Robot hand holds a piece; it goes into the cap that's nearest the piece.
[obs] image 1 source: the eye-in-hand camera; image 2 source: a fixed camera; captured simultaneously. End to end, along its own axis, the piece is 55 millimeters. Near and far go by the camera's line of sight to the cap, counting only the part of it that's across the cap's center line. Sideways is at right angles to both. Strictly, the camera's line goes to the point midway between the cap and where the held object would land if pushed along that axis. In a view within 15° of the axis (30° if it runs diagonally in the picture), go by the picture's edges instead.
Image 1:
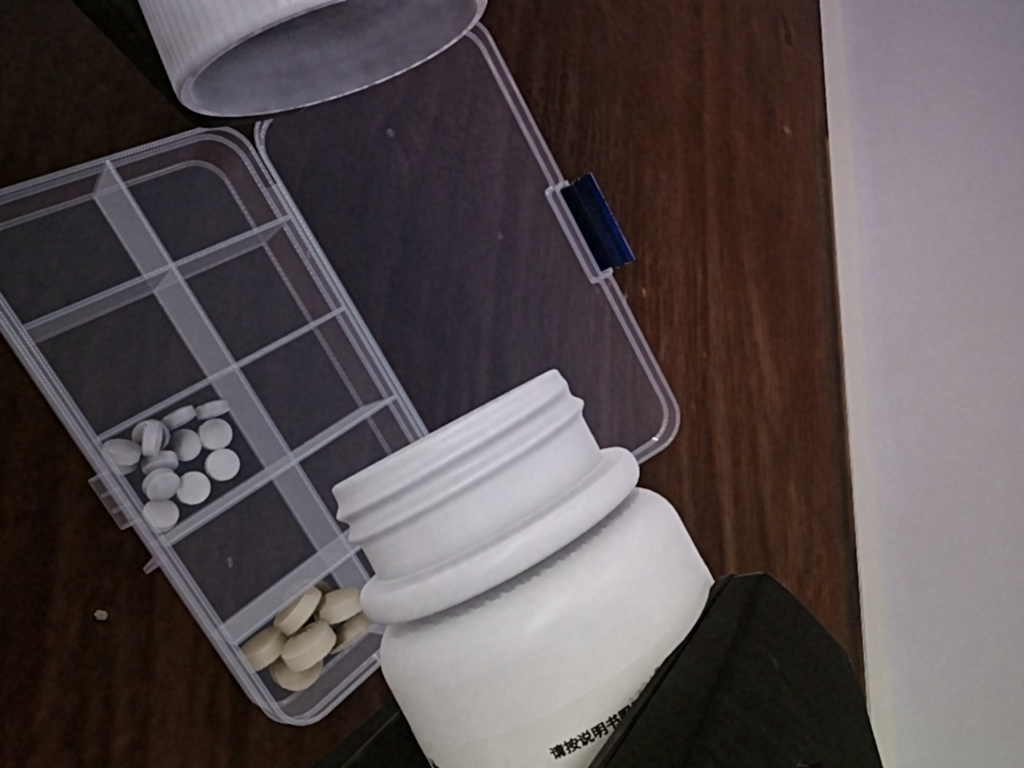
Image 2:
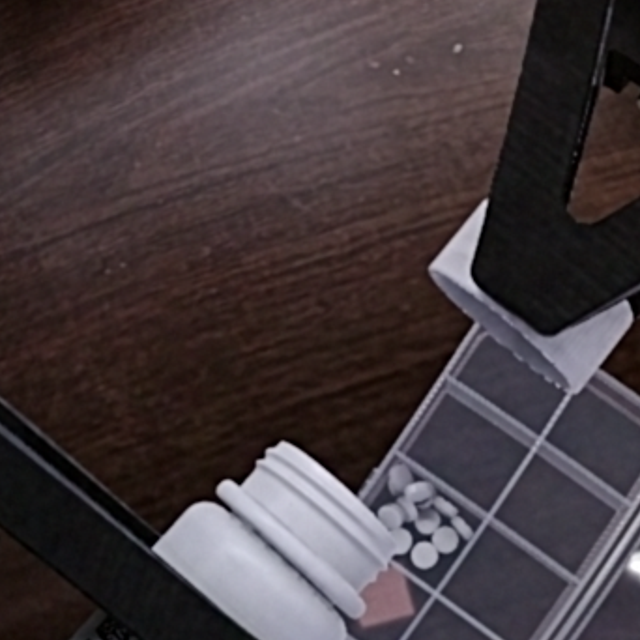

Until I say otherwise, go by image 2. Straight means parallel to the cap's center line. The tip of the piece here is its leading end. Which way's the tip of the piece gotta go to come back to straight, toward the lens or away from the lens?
Toward
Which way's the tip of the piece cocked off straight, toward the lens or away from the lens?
Away
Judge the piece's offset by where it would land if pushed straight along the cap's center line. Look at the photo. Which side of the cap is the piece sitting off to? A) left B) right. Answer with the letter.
A
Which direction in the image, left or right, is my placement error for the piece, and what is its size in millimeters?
Left, 3.2 mm
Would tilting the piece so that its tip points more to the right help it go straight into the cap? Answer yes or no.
no
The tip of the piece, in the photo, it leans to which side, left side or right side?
right
